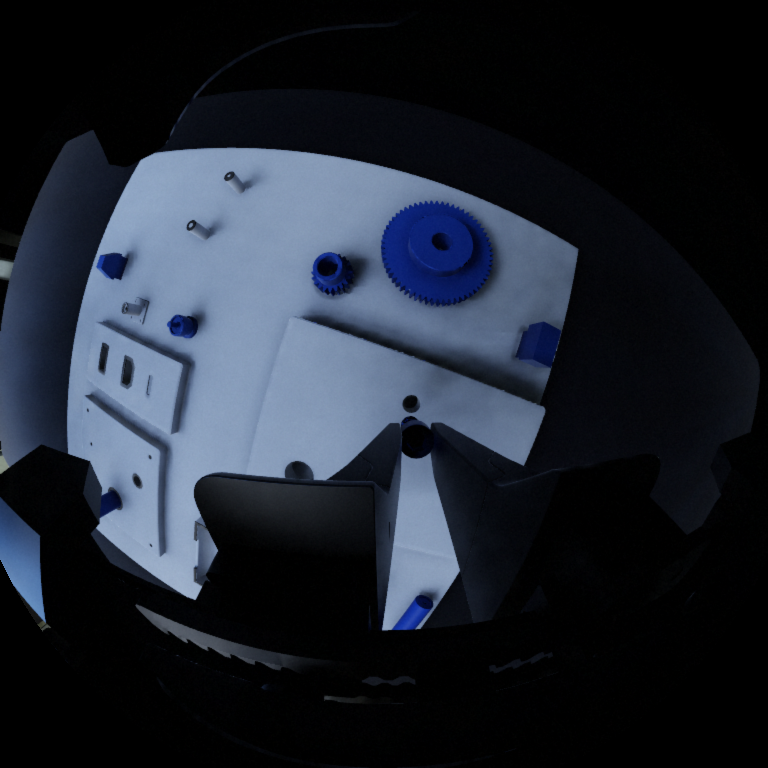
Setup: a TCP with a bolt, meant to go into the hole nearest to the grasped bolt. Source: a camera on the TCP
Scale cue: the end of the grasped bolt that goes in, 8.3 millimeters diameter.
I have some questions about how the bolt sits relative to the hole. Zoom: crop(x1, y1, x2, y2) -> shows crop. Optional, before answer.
crop(360, 360, 460, 460)
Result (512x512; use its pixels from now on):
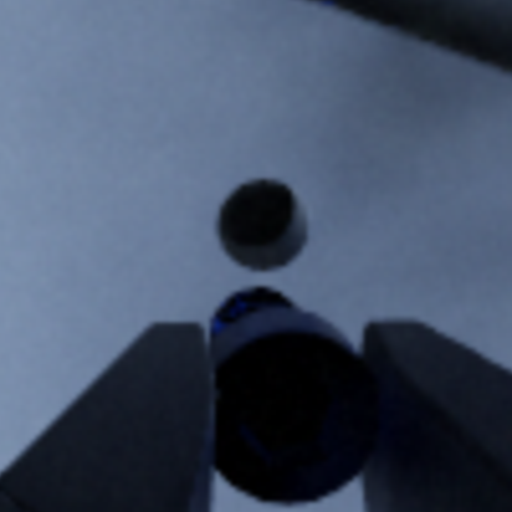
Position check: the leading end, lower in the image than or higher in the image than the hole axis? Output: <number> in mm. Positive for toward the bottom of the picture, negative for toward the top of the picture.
6.9
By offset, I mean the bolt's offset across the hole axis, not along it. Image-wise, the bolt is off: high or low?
Low
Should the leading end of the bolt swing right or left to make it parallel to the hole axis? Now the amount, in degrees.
Right, 1°
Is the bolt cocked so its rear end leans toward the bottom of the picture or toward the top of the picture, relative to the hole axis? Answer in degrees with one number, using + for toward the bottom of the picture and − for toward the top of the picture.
0
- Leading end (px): (256, 331)
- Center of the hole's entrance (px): (264, 225)
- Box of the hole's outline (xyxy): [219, 180, 308, 269]
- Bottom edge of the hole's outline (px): (263, 270)
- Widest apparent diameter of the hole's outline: 91 px
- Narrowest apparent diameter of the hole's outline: 89 px
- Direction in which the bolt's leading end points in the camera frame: [0.00, -0.08, 1.00]
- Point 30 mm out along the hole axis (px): (296, 279)
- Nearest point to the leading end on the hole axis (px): (281, 254)
